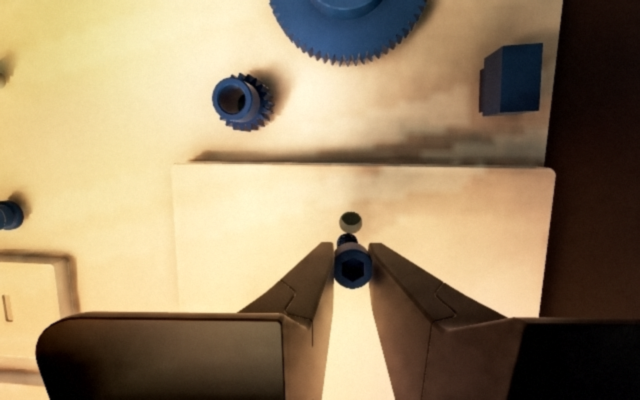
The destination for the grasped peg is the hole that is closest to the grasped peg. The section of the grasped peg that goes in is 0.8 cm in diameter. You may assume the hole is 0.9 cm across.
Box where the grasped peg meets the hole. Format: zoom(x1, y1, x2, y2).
zoom(290, 180, 390, 280)
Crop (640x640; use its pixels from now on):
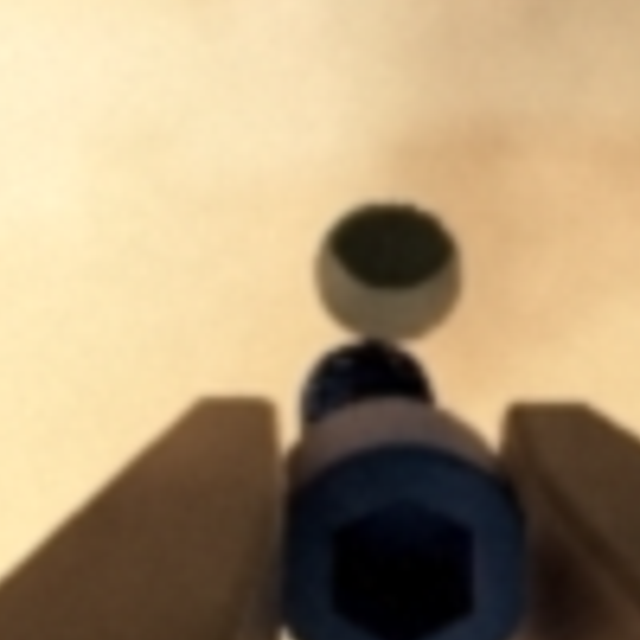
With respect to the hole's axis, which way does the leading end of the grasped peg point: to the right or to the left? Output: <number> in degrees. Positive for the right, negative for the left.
-5.0
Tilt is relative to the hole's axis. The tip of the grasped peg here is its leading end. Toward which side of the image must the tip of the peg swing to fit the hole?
Right
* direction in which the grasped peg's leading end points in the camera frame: [0.02, -0.16, 0.99]
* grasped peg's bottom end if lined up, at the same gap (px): x=386, y=302
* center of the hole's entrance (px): x=388, y=272
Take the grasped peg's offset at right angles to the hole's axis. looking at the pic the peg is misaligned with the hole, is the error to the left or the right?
to the left
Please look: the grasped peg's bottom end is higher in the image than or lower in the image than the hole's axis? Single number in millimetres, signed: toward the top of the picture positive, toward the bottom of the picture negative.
-6.2
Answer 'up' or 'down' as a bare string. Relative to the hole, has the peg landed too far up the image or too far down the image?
down
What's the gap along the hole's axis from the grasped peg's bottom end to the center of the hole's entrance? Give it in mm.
Can't tell exactly from nearly end-on: about 0 to 12 mm. A look from the side would help.
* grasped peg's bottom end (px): x=366, y=403
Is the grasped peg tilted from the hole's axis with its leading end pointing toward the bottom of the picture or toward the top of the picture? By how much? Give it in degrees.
down, 0.3°
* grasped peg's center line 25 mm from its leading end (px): x=396, y=549
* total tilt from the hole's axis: 5.0°
